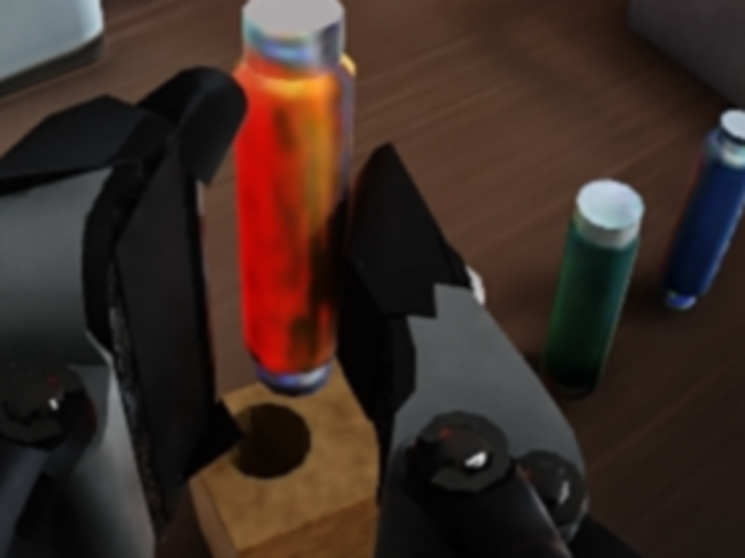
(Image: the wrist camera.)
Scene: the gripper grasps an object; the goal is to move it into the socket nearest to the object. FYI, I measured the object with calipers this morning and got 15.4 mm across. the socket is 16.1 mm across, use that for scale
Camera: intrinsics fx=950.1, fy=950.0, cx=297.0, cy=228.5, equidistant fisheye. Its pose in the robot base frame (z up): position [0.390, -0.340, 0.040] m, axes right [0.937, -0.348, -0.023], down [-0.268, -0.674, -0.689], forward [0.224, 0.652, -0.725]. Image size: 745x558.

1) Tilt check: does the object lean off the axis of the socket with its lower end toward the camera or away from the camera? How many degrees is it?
7 deg toward
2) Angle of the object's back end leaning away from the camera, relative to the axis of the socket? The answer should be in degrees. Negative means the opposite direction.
7
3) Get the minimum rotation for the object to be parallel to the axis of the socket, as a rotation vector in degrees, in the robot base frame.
[6, -4, 0]
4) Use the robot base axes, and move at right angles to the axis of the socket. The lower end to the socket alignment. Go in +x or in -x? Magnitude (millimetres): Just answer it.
5.2 mm -x
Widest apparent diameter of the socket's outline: 89 px
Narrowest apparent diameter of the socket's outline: 75 px
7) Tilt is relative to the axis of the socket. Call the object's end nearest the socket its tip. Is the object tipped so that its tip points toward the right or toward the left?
Its tip points toward the left.
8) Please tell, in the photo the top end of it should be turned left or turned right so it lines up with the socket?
left
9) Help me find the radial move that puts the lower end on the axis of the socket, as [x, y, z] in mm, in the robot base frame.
[-5.2, 1.6, 0.0]
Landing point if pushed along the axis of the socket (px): (297, 438)
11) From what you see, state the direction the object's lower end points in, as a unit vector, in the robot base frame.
[-0.07, -0.11, -0.99]
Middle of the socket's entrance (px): (266, 440)
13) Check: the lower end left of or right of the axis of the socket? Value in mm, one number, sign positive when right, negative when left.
5.5
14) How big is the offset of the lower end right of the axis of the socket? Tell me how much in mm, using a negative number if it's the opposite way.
5.5
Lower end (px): (294, 369)
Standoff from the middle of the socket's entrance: 21.8 mm
